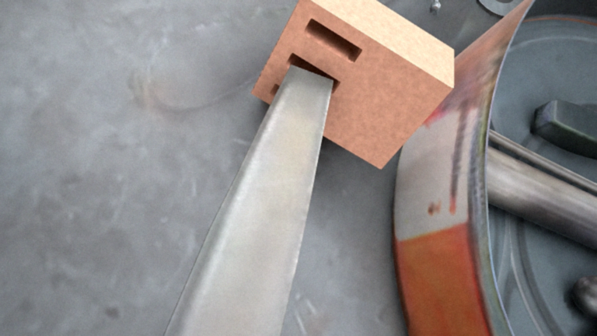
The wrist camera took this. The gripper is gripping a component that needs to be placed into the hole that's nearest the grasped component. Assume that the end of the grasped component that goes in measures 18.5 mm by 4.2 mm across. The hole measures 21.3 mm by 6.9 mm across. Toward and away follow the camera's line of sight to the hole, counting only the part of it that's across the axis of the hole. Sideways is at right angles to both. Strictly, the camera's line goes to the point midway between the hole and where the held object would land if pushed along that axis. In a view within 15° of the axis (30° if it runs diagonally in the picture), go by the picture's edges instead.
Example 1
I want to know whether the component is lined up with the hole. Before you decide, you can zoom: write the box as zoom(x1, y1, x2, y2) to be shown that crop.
zoom(190, 0, 380, 190)
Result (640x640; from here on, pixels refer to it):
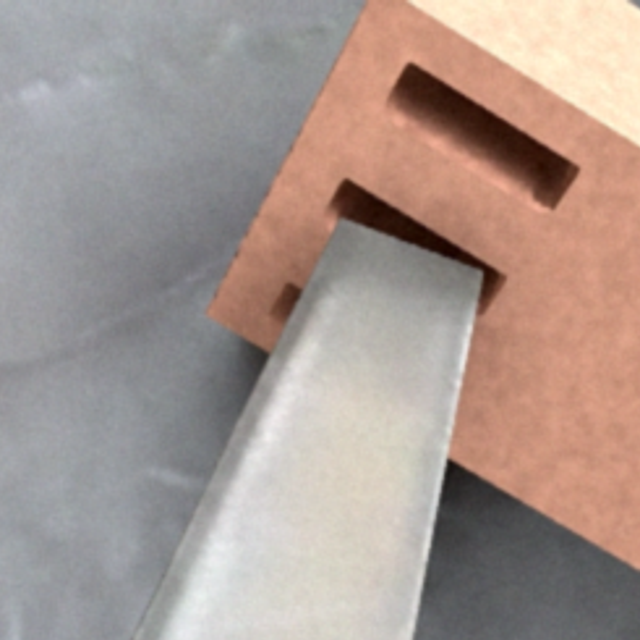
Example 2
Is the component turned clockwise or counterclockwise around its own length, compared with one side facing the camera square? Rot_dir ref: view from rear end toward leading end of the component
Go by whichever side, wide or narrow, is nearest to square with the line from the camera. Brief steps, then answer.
Across its leading end, its midline runs from [334, 231] to [479, 285]
Square to the camera, that would run from [333, 232] to [479, 283]
So it's rolled about 2° clockwise
So: Clockwise
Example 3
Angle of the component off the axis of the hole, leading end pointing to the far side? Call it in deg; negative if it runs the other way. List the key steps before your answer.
Leading end at [406, 258]
50 mm back along its center line: [303, 563]
If it were straight, that would be at [269, 536]
The difference has a component of 10.9 px to the far side
At about 8.88 px/mm, that's 10.9 / 8.88 = 1.2 mm
Its rear end leans asin(1.2 / 50) = 1° that way, so its leading end points to the near side
So: -1
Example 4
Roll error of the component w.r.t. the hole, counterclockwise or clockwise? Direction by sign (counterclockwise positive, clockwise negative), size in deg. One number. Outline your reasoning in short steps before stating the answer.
Across its leading end, its midline runs from [334, 231] to [479, 285]
Matched to the hole, that would run from [338, 220] to [474, 295]
So it's rolled about 9° counterclockwise
So: 9
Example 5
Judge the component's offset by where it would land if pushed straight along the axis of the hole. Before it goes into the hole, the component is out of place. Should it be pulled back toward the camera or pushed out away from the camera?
Pushed out
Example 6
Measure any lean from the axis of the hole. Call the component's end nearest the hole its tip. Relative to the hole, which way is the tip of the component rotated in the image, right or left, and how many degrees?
Left, 4 degrees
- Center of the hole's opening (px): [412, 250]
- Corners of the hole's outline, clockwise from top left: [343, 176], [509, 276], [478, 321], [317, 224]
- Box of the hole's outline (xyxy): [317, 176, 509, 321]
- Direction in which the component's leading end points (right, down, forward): [0.19, -0.66, 0.73]
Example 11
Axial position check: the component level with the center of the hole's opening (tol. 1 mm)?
No
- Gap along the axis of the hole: 6.8 mm
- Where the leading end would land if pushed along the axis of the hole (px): [420, 230]
